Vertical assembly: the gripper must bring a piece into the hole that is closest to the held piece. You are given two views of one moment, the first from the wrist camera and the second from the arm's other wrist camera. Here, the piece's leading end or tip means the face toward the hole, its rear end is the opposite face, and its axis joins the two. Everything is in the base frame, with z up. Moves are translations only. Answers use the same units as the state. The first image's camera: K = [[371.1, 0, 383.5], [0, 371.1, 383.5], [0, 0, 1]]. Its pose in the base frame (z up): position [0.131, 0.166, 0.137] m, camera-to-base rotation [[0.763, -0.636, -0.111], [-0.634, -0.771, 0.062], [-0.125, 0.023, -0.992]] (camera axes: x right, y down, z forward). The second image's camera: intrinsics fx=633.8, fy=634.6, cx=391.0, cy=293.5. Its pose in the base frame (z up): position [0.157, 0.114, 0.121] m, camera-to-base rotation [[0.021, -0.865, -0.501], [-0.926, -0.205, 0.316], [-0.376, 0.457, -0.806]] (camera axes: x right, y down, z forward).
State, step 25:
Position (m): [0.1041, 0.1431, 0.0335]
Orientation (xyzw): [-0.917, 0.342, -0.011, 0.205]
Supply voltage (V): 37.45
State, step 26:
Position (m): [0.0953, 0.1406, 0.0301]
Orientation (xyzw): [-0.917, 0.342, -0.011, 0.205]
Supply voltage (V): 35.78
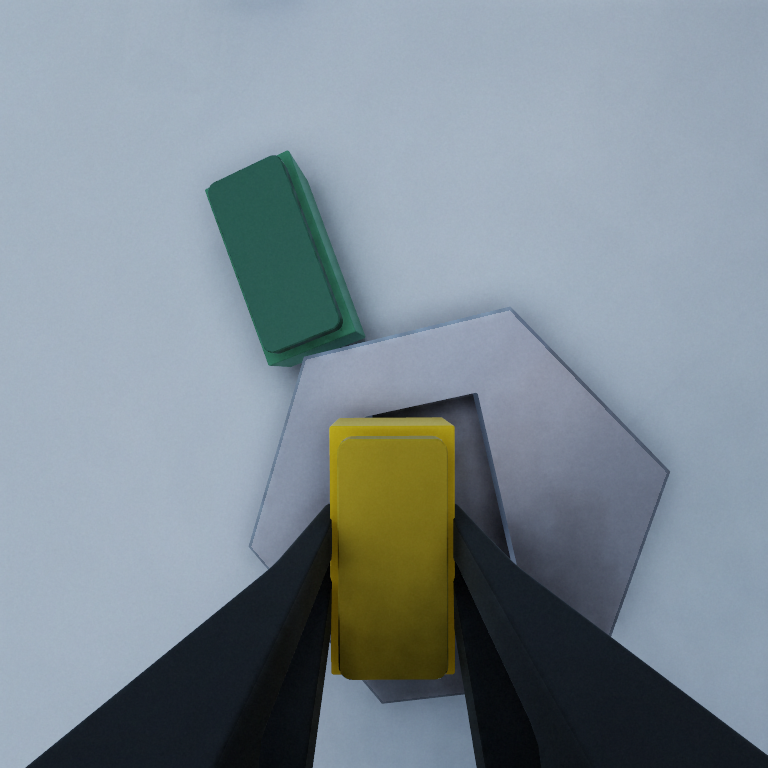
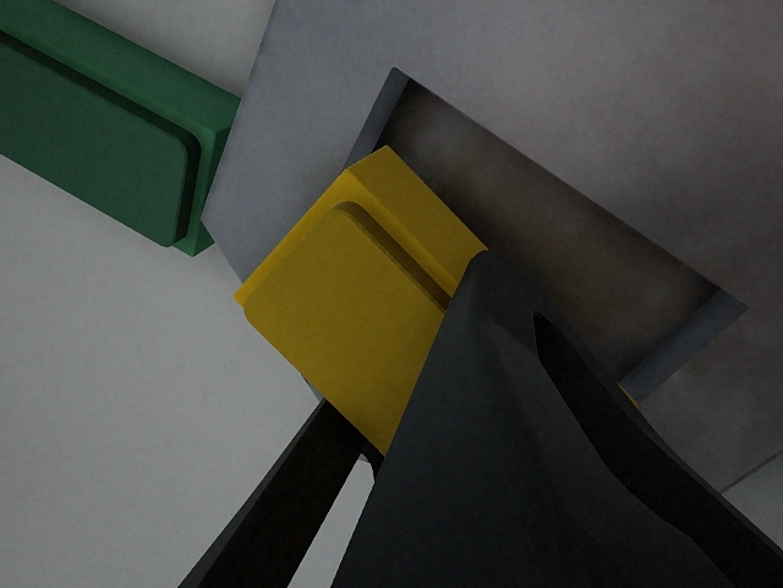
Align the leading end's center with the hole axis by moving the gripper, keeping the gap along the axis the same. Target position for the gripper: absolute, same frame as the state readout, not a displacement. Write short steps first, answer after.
Now at [0.0953, 0.1406, 0.0301]
Move by [0.0141, -0.0081, 0.0000]
x: 0.0953 + 0.0141 = 0.1094
y: 0.1406 - 0.0081 = 0.1325
z: 0.0301 + 0.0000 = 0.0301
=> [0.1094, 0.1325, 0.0301]
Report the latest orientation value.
[-0.917, 0.342, -0.011, 0.205]
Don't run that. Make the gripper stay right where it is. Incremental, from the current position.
[0.0000, 0.0000, 0.0000]
